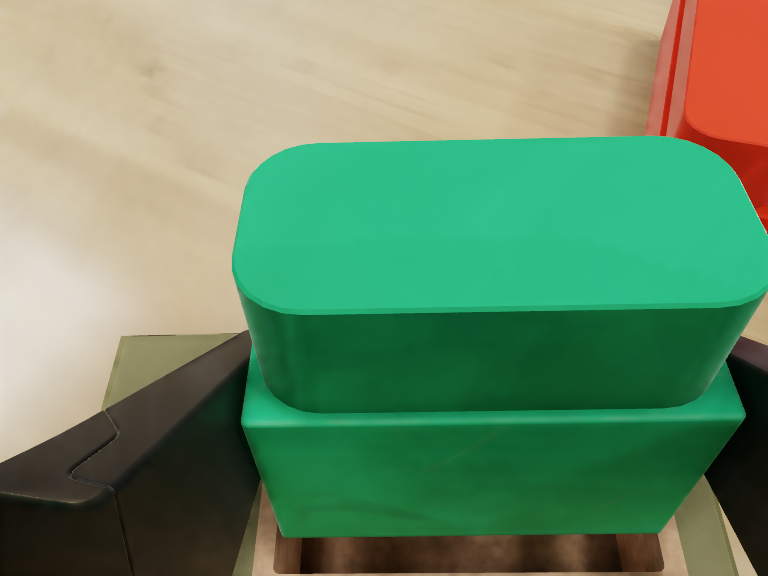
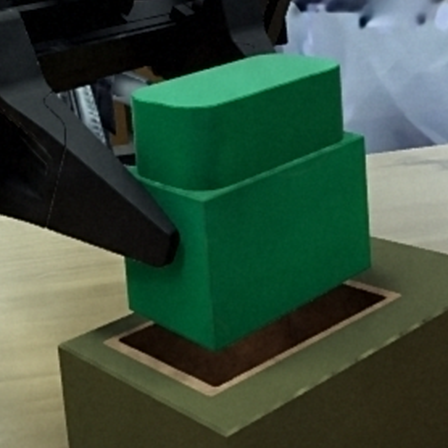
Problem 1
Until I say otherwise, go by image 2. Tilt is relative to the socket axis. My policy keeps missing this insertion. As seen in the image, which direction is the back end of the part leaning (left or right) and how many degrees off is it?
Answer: Right, 2 degrees

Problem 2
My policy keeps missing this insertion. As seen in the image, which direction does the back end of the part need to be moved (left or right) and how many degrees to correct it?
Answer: Left, 2 degrees

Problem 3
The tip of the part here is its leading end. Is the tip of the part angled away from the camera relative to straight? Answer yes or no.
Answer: yes

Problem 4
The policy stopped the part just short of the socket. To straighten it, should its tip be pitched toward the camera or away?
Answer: Its tip should be pitched toward the camera.

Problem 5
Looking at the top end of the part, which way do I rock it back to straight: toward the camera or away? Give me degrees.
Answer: Away from the camera, 4°

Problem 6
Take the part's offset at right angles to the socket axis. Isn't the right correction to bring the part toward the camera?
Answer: No
